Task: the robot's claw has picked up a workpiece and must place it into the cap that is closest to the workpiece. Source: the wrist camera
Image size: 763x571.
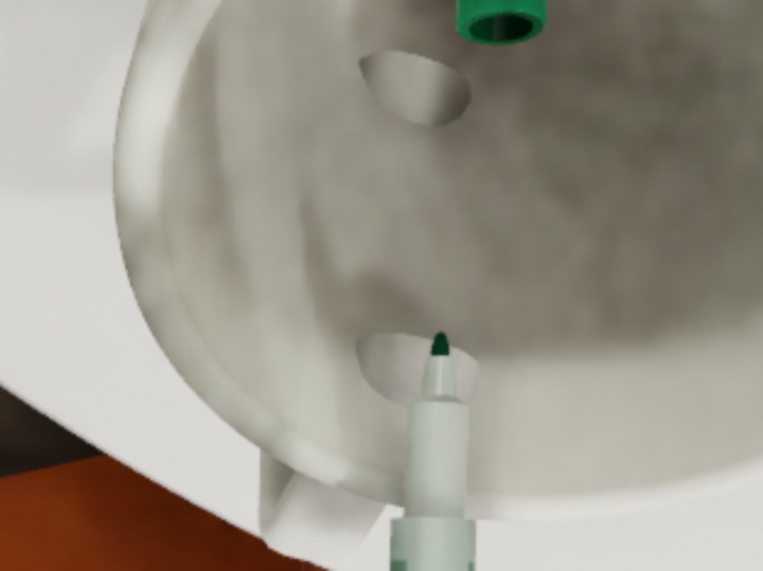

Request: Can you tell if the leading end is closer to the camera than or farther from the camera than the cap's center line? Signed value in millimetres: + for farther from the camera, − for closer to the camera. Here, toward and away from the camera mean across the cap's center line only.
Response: -2
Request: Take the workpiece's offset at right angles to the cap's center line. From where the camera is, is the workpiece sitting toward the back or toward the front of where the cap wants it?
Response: front
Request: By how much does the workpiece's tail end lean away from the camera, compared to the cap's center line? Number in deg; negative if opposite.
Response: 1
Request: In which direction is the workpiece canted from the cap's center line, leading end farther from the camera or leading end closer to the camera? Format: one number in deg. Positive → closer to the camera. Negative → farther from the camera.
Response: 1
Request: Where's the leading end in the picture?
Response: (440,331)
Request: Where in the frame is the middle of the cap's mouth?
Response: (501,28)
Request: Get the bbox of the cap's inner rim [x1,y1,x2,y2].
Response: [469, 15, 533, 41]
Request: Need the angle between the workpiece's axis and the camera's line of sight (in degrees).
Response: 79 degrees
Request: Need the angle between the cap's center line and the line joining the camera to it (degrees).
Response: 68 degrees
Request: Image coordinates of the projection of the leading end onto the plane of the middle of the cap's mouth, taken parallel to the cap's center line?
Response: (450,24)
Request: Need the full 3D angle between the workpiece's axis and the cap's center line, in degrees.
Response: 1 degree
